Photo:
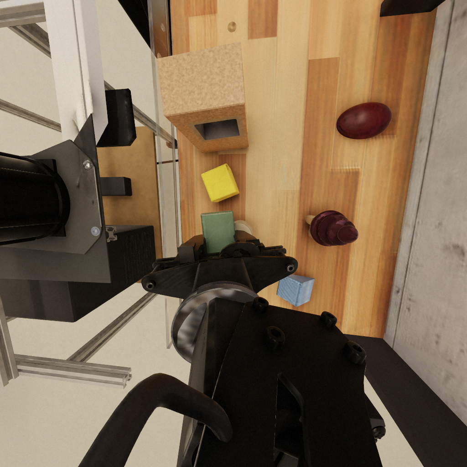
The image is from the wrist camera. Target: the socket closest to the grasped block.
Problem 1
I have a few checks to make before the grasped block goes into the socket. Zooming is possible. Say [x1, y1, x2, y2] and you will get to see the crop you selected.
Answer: [70, 90, 280, 300]
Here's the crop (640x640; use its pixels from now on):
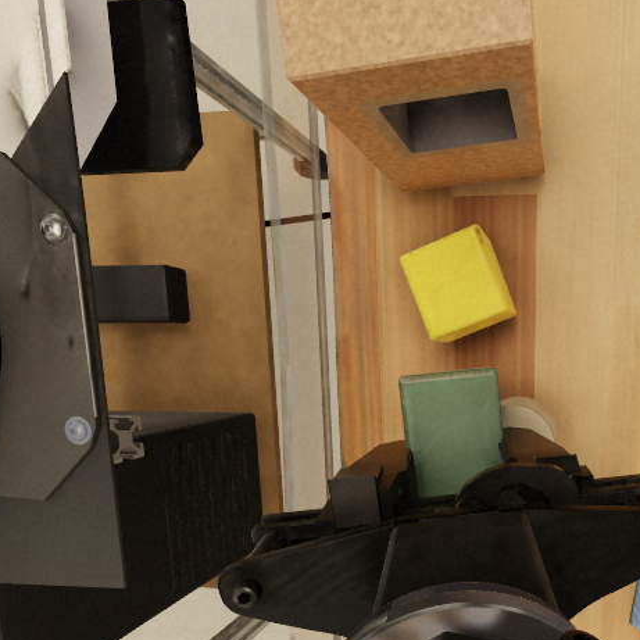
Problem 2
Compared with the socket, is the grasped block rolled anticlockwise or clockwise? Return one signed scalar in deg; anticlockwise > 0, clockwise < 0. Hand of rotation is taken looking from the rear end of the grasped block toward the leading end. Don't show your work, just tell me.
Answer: -9
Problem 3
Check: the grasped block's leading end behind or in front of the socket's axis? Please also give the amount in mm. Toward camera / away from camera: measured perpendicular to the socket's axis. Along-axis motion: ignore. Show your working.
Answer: Leading end at [449, 371], socket at [453, 124]
Gap along the axis ≈ 66.5 mm
Pushed straight in, it lands at [428, 150]
Its miss has a component of 24.2 px away from the viewer
Scale that way ≈ 1.43 px/mm
Offset = 24.2 / 1.43 = 16.9 mm
Answer: Behind, 16.9 mm
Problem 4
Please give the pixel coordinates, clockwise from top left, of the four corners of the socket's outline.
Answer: [376, 106], [507, 87], [517, 139], [412, 153]
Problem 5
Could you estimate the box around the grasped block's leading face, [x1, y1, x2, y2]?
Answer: [396, 366, 497, 376]
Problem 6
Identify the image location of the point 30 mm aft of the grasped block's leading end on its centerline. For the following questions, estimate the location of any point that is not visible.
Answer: [459, 462]
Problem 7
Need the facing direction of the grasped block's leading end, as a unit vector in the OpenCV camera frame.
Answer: [-0.09, -0.99, -0.14]
